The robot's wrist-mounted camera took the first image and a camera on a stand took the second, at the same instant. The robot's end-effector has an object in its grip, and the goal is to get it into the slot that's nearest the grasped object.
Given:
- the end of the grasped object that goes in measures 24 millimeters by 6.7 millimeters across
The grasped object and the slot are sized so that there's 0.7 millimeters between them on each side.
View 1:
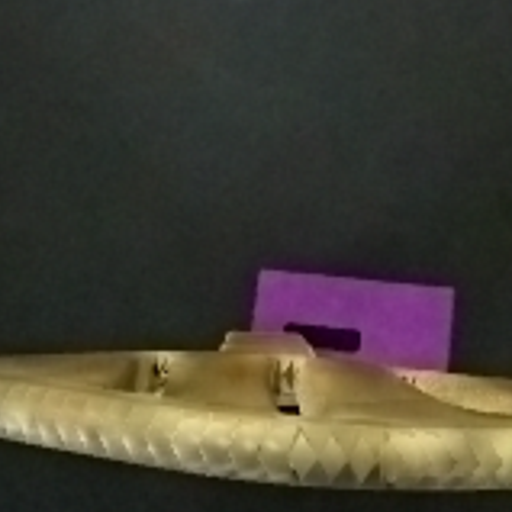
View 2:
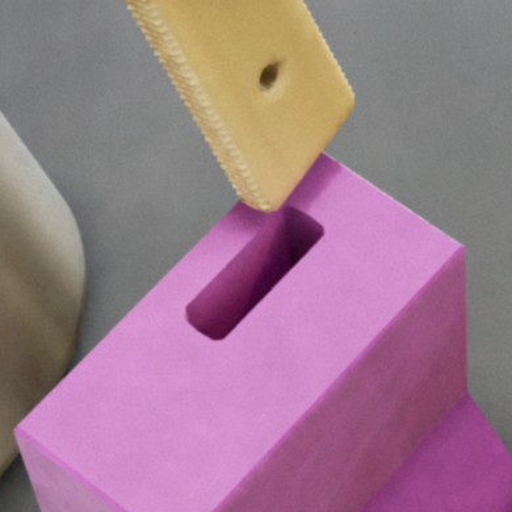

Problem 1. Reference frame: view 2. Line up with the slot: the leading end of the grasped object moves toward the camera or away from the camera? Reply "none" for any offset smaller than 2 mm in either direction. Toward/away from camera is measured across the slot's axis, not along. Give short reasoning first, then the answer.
View 2: leading end at (304, 157), slot at (253, 272)
View 1: leading end at (264, 341), slot at (321, 338)
Let g be the gap along the axis, d the offset away from view 2's camera, and s the offset to the right in view 2
s ≈ 9.7 mm
In view 2 it looks 15.9 mm out along the axis: 0.52 g + 0.85 d - 0.02 s = 15.9
In view 1 it looks 0.4 mm out along the axis: 0.26 g - 0.57 d + 0.78 s = 0.4
Solving: g = 6.0 mm, d = 15.3 mm
Final answer: toward
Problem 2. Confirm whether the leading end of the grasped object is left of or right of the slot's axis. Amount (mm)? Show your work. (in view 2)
Leading end at (304, 157), slot at (253, 272)
Gap along the axis ≈ 5.6 mm
Pushed straight in, it lands at (306, 177)
Its miss has a component of 65.0 px right
Scale that way ≈ 6.68 px/mm
Offset = 65.0 / 6.68 = 9.7 mm
Final answer: right, 9.7 mm
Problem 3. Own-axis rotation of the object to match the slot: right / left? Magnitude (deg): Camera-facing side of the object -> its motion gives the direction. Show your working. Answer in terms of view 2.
Across its leading end, its midline runs from (261, 215) to (346, 99)
Matched to the slot, that would run from (256, 213) to (352, 101)
So it's rolled about 5° right
Final answer: left, 5°
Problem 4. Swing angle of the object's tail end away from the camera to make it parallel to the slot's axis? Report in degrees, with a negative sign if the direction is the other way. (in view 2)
-6
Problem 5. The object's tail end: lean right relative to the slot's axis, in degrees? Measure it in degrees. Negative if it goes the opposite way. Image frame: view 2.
-15
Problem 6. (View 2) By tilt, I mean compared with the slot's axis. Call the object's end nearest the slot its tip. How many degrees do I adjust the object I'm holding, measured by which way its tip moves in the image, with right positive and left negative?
-15°
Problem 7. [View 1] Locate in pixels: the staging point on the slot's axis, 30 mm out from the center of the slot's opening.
(319, 312)
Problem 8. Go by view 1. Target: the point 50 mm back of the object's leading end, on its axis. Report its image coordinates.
(267, 344)
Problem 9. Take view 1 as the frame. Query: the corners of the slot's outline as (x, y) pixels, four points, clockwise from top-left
(284, 322), (362, 330), (359, 354), (280, 346)
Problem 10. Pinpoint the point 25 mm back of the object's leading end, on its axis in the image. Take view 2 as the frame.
(245, 54)
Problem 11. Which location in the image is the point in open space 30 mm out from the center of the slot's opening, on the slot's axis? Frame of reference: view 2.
(236, 160)
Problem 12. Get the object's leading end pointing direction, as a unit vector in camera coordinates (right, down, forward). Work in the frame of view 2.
[0.35, 0.53, 0.77]
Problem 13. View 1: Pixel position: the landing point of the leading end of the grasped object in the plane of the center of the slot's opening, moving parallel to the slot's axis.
(265, 346)
